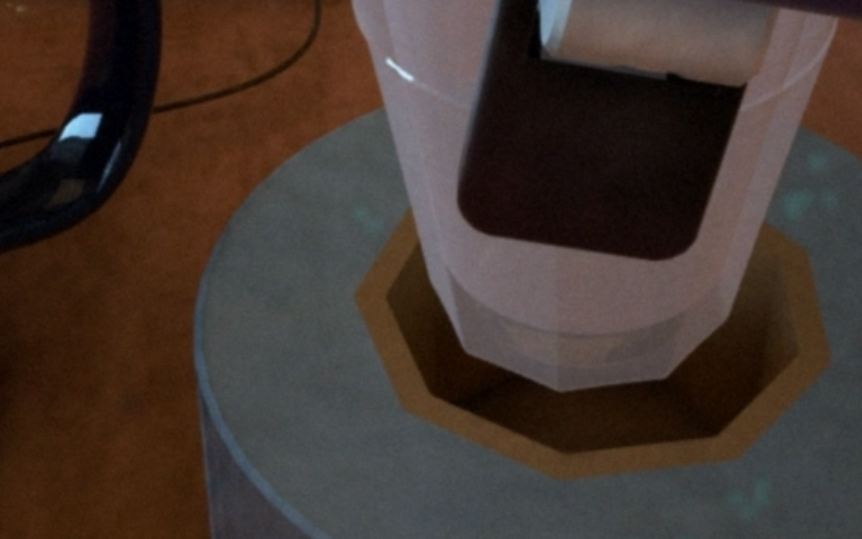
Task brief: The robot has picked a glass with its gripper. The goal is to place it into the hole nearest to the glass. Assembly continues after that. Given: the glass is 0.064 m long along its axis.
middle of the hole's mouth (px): (593,300)
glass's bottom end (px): (580,288)
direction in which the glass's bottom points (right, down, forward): [0.00, 0.81, 0.58]
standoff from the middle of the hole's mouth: 2.6 mm
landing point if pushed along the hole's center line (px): (579,305)

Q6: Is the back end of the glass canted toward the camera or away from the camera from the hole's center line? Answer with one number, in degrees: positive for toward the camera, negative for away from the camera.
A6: +1

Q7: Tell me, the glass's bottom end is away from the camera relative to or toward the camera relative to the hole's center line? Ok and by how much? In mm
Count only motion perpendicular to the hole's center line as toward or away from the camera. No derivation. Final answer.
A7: toward, 1.1 mm

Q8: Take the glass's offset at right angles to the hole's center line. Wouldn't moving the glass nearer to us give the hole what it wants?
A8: No
